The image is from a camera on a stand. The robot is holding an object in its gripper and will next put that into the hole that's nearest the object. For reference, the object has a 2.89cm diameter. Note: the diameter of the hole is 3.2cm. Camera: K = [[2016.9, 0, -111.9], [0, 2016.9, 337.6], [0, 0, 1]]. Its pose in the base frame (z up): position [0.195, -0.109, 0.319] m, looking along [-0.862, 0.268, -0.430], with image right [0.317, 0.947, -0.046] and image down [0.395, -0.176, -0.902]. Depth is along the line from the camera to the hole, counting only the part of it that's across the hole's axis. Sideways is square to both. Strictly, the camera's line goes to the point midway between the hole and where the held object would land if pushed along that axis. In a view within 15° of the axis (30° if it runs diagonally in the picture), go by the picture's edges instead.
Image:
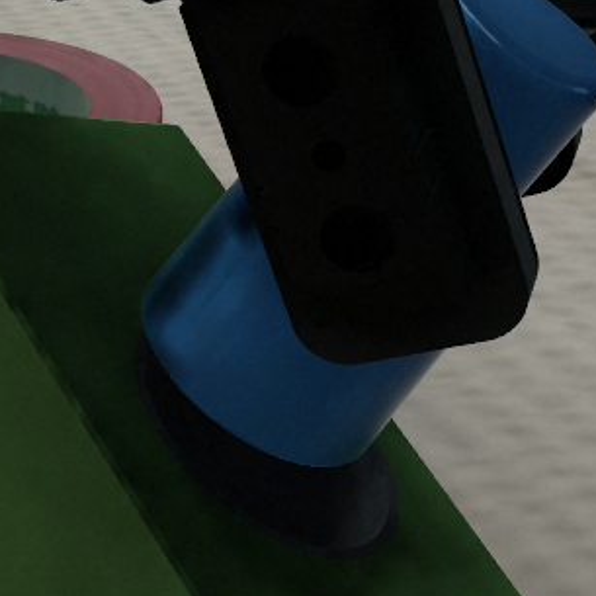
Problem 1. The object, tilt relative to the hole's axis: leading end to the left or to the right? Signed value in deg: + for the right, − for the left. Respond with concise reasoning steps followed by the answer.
Leading end at (256, 365)
30 mm back along its center line: (424, 160)
If it were straight, that would be at (435, 166)
The difference has a component of 12.2 px to the left
At about 10.25 px/mm, that's 12.2 / 10.25 = 1.2 mm
Its rear end leans asin(1.2 / 30) = 2° that way, so its leading end points to the right
Answer: 2
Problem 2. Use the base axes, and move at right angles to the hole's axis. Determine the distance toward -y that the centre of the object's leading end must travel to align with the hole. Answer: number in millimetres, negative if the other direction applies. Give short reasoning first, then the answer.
Move to the right ≈ 5.6 mm, along [0.63, 0.53, -0.57]
Move away from the viewer ≈ 1.1 mm, along [-0.67, 0.74, -0.06]
y: 5.6 × 0.53 + 1.1 × 0.74 = 3.8 mm
Answer: -3.8
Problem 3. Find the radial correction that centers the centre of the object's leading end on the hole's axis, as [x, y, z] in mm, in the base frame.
[2.8, 3.8, -3.3]
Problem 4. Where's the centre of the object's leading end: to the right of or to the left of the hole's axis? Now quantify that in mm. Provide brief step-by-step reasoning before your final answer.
Leading end at (256, 365), hole at (268, 429)
Gap along the axis ≈ 5.6 mm
Pushed straight in, it lands at (226, 398)
Its miss has a component of 52.2 px to the left
Scale that way ≈ 9.31 px/mm
Offset = 52.2 / 9.31 = 5.6 mm
Answer: 5.6 mm left
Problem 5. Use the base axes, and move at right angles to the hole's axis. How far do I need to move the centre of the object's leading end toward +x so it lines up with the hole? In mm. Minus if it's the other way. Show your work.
Move to the right ≈ 5.6 mm, along [0.63, 0.53, -0.57]
Move away from the viewer ≈ 1.1 mm, along [-0.67, 0.74, -0.06]
x: 5.6 × 0.63 + 1.1 × -0.67 = 2.8 mm
Answer: 2.8
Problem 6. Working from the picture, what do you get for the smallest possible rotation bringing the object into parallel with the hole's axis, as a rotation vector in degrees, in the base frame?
[-2, 1, 0]
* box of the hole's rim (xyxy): [145, 319, 389, 548]
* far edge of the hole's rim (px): (315, 376)
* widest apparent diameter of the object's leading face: 273 px
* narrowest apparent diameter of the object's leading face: 135 px
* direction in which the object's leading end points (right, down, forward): [-0.45, 0.68, 0.58]
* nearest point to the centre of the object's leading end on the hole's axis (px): (299, 396)
